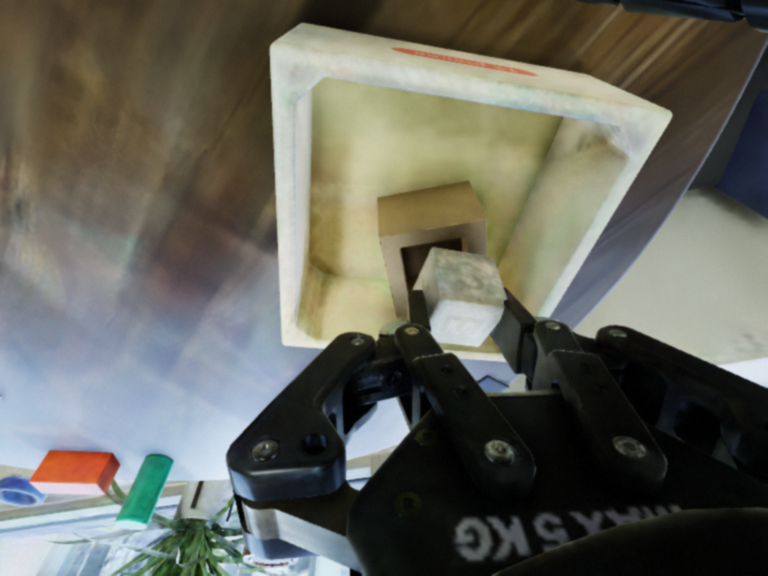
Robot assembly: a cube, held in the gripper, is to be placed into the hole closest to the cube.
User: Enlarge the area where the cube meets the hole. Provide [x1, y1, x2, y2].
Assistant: [360, 180, 540, 360]
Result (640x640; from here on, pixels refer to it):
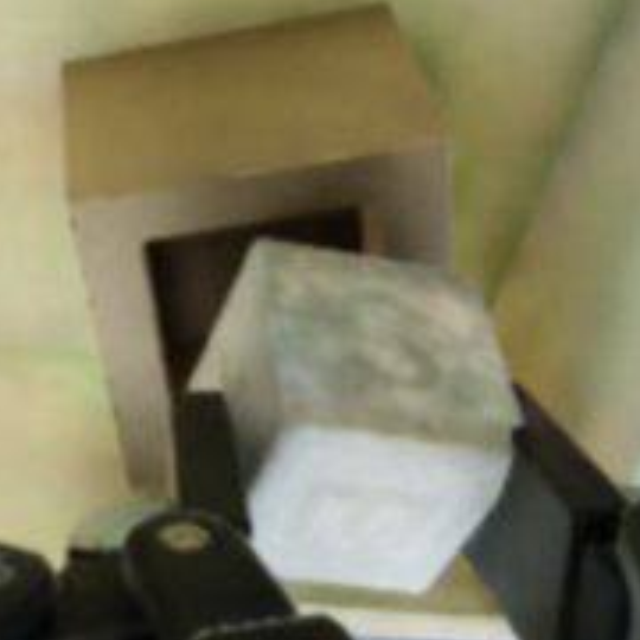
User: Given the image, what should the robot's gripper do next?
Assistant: Swing the cube's rear end 2 degrees right and 8 degrees to the near side, pivoting on its leading end. Roll it 24 degrees counterclockwise, as seen from its rear end. Move the cube 6.3 mm left. Then slide it straight in.
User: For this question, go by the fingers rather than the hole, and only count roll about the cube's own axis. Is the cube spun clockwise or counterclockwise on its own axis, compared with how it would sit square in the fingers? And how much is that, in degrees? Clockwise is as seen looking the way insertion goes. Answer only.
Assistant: clockwise, 14 degrees
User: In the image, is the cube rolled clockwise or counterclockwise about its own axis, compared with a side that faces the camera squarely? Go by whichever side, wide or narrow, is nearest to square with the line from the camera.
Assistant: clockwise
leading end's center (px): [323, 333]
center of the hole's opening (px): [270, 317]
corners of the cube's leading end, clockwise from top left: [254, 233], [477, 270], [382, 419], [183, 391]
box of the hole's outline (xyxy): [138, 200, 390, 419]
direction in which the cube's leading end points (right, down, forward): [-0.03, -0.75, 0.66]
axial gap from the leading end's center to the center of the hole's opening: 6.1 mm
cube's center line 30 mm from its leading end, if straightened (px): [367, 493]
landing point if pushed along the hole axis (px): [316, 305]
